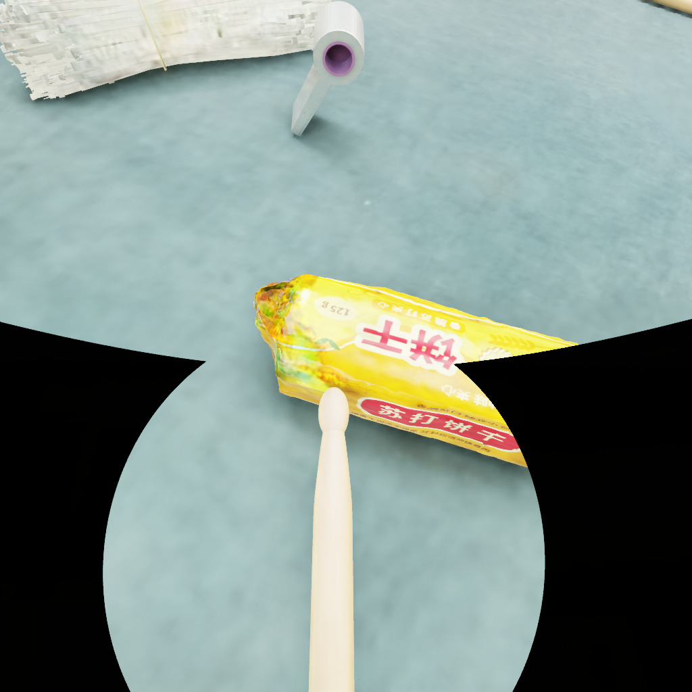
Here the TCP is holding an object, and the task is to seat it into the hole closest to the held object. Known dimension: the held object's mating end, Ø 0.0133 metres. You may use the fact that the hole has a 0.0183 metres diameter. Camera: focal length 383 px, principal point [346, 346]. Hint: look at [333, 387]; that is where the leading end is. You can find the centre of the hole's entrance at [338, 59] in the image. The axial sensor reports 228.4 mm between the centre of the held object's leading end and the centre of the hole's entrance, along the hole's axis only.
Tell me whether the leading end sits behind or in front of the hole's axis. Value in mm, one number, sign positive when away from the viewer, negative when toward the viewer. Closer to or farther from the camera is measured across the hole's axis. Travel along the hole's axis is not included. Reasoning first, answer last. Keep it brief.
Leading end at [333, 387], hole at [338, 59]
Gap along the axis ≈ 228.4 mm
Pushed straight in, it lands at [338, 63]
Its miss has a component of 3.8 px away from the viewer
Scale that way ≈ 1.59 px/mm
Offset = 3.8 / 1.59 = 2.4 mm
Answer: 2.4

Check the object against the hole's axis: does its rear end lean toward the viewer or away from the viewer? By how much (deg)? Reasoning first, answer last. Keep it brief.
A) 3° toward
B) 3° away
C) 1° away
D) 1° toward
If it were straight, the object would be seen about 73° from end-on
It's seen about 72° from end-on
Its rear end leans 73 - 72 = 1° toward the viewer, so its leading end points away from the viewer
Answer: D

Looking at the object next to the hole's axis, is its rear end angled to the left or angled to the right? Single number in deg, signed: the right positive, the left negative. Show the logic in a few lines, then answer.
Leading end at [333, 387]
50 mm back along its center line: [332, 509]
If it were straight, that would be at [332, 509]
The difference has a component of 0.7 px to the right
At about 2.53 px/mm, that's 0.7 / 2.53 = 0.3 mm
Its rear end leans asin(0.3 / 50) = 0° that way
Answer: 0
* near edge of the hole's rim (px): [338, 44]
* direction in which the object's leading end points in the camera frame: [-0.01, -0.91, 0.41]
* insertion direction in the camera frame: [0.00, -0.92, 0.39]
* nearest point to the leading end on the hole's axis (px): [334, 386]
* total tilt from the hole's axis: 2°
